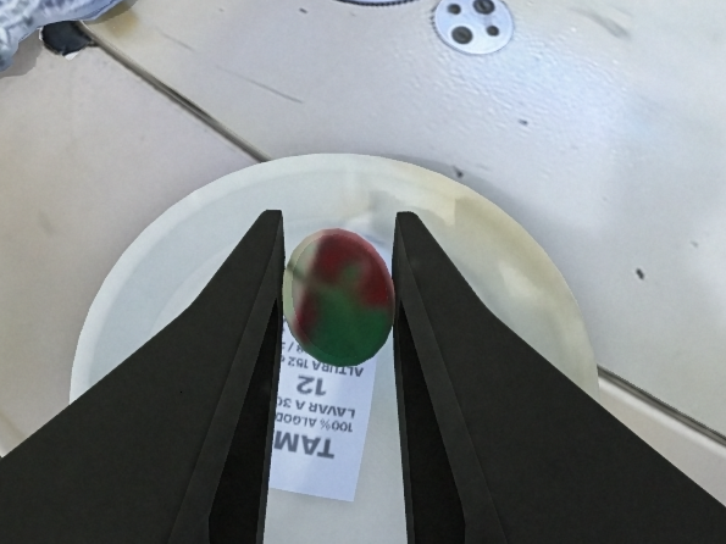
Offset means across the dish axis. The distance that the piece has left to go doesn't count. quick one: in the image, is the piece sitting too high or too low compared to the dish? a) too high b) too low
a

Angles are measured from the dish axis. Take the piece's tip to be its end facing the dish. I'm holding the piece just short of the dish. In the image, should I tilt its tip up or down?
Down

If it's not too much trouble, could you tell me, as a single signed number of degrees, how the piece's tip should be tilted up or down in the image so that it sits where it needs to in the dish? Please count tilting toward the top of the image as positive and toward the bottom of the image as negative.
-7°
